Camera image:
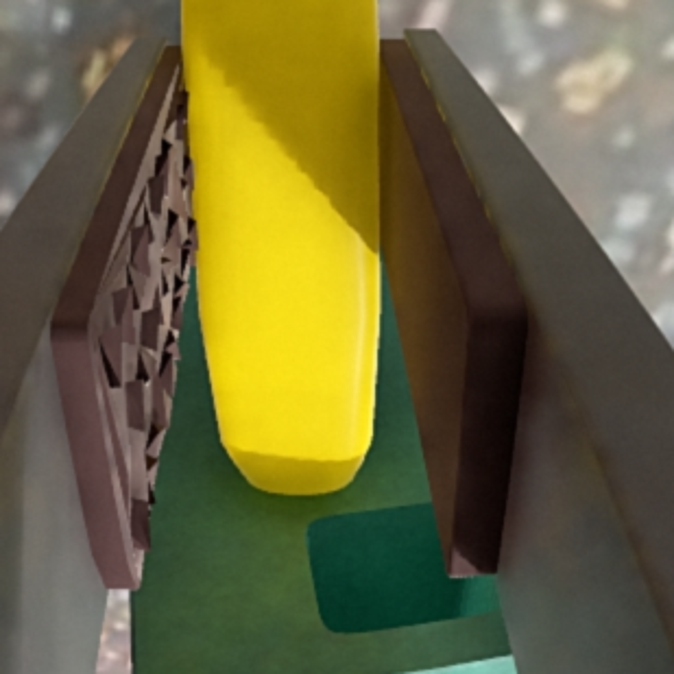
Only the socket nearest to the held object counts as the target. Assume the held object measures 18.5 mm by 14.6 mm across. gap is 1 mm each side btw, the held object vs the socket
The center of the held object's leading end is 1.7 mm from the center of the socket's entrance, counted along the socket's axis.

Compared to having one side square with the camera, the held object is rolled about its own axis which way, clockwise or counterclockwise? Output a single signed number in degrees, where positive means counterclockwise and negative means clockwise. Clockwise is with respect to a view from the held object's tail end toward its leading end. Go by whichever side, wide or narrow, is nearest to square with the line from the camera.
-5
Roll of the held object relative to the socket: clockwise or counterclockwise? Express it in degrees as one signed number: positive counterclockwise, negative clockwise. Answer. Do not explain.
-11
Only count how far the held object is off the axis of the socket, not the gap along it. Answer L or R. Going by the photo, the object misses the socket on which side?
L
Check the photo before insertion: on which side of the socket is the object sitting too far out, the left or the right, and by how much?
The left, 12.0 mm
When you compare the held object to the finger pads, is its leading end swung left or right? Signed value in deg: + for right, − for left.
0
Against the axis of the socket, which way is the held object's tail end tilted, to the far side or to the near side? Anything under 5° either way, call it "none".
far side
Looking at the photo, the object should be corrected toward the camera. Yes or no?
Yes
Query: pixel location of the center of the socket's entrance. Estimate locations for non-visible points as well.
[404, 563]
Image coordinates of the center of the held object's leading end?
[300, 468]
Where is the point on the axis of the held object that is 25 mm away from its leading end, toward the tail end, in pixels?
[292, 278]
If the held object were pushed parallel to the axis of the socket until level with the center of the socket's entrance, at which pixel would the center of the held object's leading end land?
[300, 477]
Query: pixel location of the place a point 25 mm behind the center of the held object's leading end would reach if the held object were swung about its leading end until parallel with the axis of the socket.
[293, 299]
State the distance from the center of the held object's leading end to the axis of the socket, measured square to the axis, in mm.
17.4
